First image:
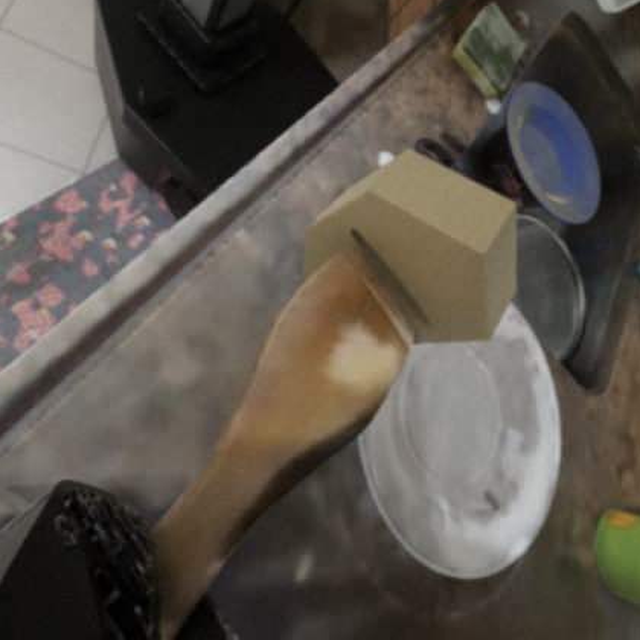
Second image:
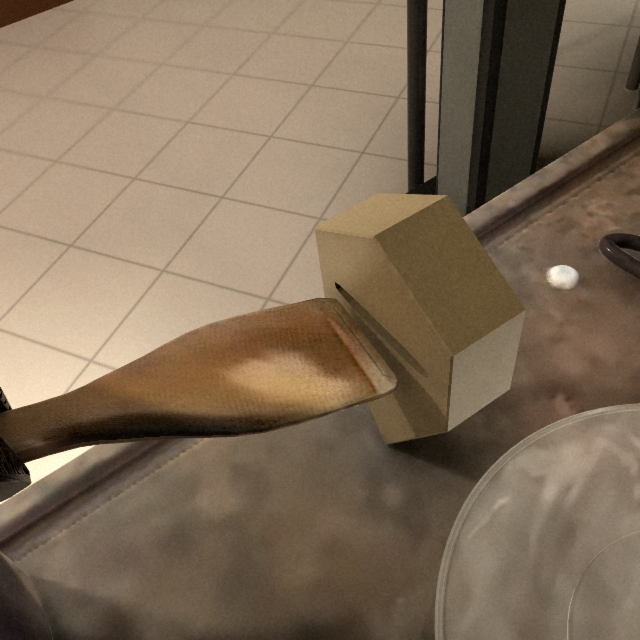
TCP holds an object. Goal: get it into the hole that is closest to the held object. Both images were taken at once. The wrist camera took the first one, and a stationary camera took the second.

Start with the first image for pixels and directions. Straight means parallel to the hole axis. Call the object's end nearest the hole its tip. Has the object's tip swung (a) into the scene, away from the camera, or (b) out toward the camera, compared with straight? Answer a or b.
a
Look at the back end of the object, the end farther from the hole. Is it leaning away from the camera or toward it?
Toward it
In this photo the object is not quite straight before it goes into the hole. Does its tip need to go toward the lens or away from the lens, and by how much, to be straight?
Toward the lens, 16°
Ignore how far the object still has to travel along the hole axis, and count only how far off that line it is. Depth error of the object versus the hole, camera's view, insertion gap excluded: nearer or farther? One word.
farther
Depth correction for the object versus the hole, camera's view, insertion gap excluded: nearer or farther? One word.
nearer
